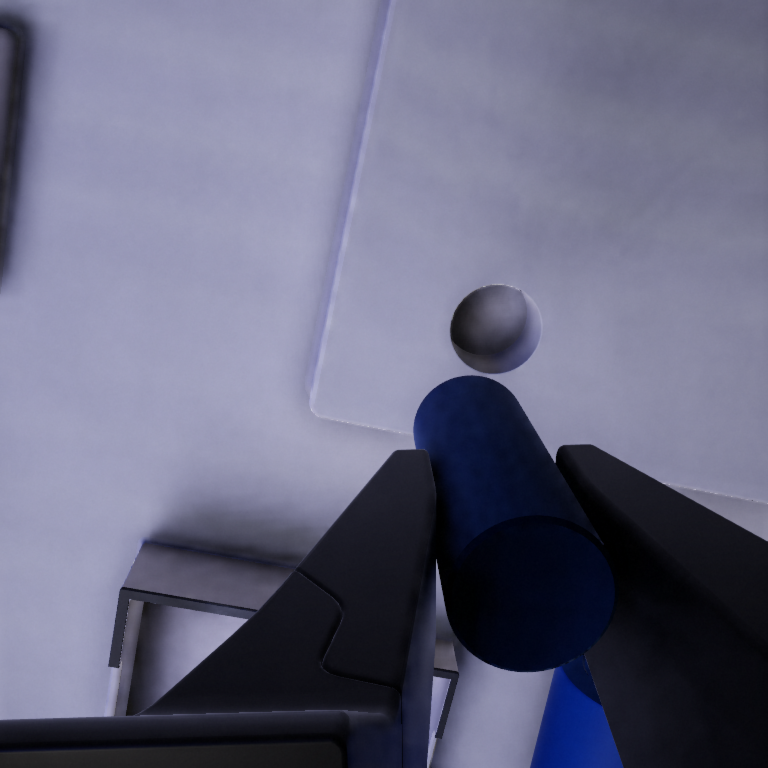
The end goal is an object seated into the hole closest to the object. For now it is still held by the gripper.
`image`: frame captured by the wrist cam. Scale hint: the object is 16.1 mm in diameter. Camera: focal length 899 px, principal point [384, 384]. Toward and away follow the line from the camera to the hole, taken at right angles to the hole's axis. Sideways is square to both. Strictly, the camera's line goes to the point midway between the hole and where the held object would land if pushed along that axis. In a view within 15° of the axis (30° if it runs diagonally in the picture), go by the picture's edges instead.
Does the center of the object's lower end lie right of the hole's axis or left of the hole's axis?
Left
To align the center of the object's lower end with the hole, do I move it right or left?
Right
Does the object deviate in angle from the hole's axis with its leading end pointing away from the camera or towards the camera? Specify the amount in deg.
Away, 0.8°
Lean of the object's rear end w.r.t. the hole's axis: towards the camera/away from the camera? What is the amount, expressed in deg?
Towards, 0.8°
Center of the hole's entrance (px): [496, 329]
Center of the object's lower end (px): [468, 428]
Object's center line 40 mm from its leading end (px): [515, 553]
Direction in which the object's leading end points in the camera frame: [-0.03, -0.27, 0.96]
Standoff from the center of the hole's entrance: 39.6 mm
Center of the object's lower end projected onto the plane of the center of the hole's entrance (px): [441, 358]
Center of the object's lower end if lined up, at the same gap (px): [539, 391]
